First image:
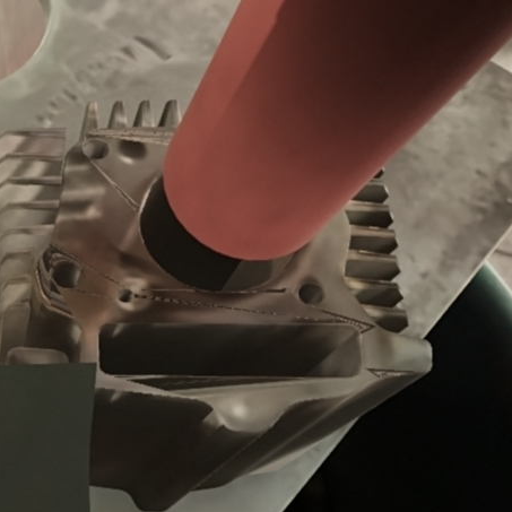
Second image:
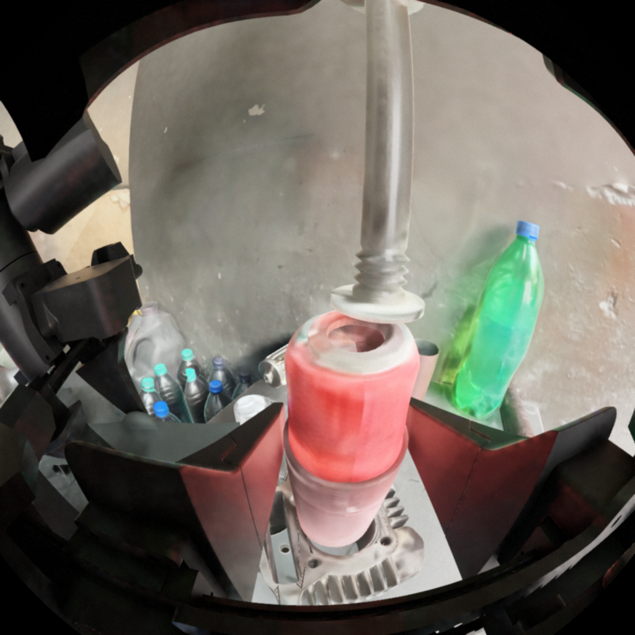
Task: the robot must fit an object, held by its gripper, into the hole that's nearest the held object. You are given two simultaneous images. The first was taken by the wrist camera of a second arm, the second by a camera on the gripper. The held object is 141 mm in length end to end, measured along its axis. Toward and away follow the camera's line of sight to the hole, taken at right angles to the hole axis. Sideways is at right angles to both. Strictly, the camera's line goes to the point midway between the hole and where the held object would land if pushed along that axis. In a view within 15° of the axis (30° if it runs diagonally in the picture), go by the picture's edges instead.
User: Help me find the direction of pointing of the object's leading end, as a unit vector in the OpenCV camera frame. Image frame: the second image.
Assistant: [0.00, 0.87, 0.50]
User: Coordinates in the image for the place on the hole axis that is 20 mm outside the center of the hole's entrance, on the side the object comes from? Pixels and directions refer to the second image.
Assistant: (344,514)
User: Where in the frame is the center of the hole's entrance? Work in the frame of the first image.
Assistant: (219,221)
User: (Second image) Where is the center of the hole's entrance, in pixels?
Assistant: (340,525)
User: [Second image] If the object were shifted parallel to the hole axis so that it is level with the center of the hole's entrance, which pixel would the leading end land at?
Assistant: (332,524)
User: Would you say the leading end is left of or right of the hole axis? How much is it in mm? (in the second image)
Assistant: Left, 5.6 mm
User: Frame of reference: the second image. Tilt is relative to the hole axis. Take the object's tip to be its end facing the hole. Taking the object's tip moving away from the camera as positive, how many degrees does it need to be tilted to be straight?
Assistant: -5.9°
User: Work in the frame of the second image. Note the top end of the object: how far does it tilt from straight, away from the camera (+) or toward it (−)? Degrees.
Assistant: -5.9°
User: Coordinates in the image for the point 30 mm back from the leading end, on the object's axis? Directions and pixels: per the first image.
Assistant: (337,55)
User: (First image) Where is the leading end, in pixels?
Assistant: (247,180)
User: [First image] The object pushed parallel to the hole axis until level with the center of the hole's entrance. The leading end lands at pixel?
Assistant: (215,236)
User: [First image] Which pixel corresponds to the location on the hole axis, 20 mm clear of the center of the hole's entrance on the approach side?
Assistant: (256,156)
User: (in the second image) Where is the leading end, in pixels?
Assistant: (334,514)
